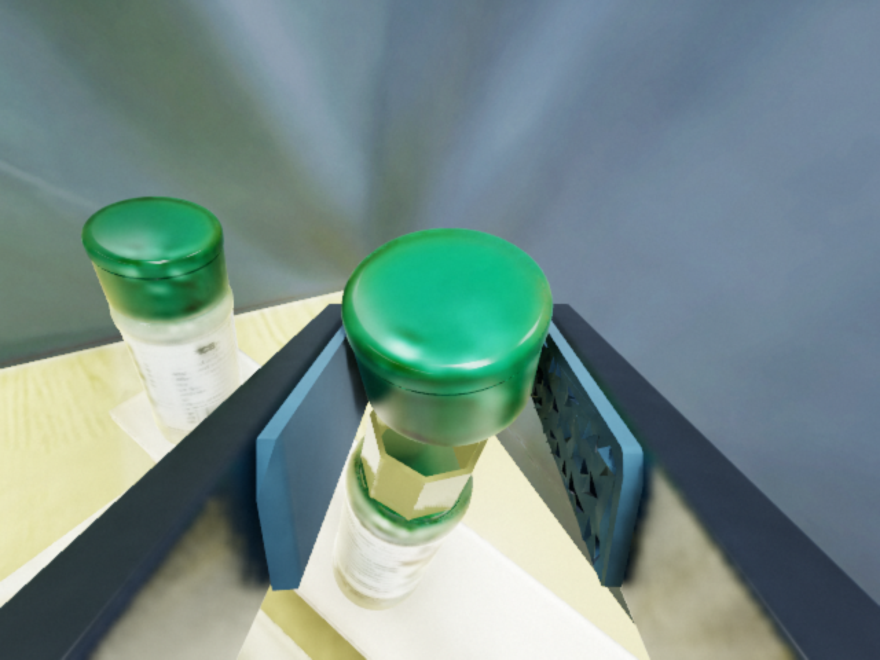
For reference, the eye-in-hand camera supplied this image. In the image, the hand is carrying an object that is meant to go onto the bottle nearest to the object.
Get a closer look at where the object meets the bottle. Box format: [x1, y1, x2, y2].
[200, 240, 560, 600]
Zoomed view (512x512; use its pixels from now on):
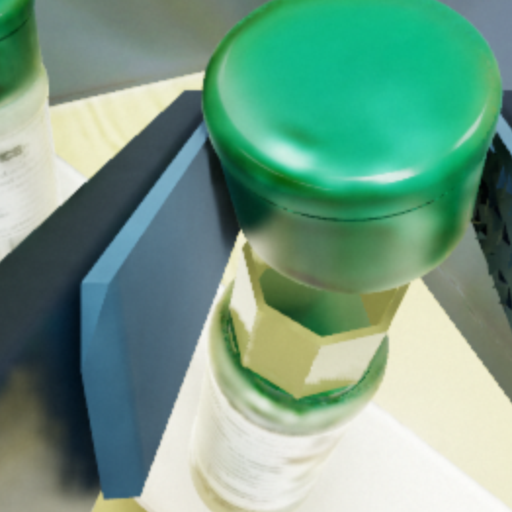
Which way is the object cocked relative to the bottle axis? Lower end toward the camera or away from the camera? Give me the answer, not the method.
away
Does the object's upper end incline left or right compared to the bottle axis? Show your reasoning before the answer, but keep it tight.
Lower end at (353, 183)
20 mm back along its center line: (351, 86)
If it were straight, that would be at (392, 80)
The difference has a component of 36.0 px left
At about 8.29 px/mm, that's 36.0 / 8.29 = 4.3 mm
Its upper end leans asin(4.3 / 20) = 12° that way, so its lower end points right
Answer: left
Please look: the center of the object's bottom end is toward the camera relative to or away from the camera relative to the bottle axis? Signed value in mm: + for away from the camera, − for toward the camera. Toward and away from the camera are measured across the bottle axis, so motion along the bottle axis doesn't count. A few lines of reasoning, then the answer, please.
Lower end at (353, 183), bottle at (328, 263)
Gap along the axis ≈ 20.3 mm
Pushed straight on, it lands at (325, 261)
Its miss has a component of 1.3 px away from the camera
Scale that way ≈ 5.08 px/mm
Offset = 1.3 / 5.08 = 0.3 mm
Answer: 0.3
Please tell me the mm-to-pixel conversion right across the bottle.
6.0
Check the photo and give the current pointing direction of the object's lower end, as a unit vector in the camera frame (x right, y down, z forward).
[0.03, 0.65, 0.76]
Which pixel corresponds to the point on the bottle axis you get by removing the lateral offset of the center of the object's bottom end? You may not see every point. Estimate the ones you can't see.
(357, 186)
